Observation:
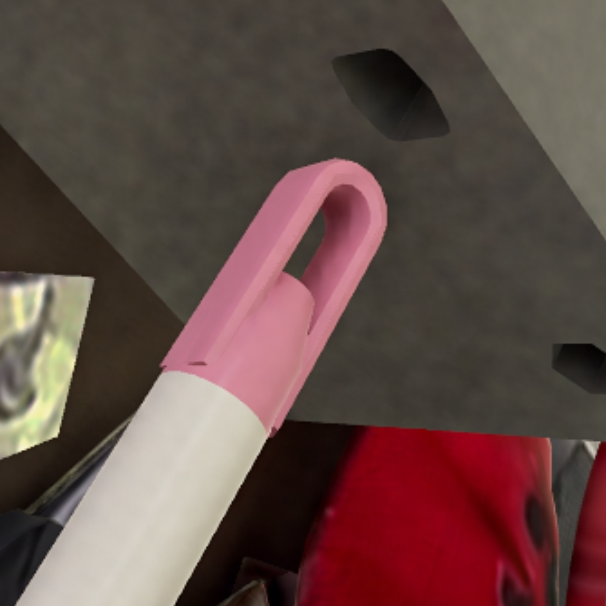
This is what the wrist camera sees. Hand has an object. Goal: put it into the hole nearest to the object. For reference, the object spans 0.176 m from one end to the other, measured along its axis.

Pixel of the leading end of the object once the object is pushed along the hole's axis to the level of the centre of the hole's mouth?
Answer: [401, 91]
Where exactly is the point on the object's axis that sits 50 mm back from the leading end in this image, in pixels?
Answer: [125, 554]
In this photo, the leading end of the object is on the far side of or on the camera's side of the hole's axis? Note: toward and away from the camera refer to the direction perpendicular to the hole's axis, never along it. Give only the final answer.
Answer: camera's side
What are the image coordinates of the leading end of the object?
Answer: [350, 176]
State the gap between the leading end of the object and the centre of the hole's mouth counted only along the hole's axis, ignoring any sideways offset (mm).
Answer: 14.3 mm
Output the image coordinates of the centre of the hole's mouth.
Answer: [390, 96]
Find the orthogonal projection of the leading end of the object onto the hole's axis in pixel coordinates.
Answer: [339, 181]
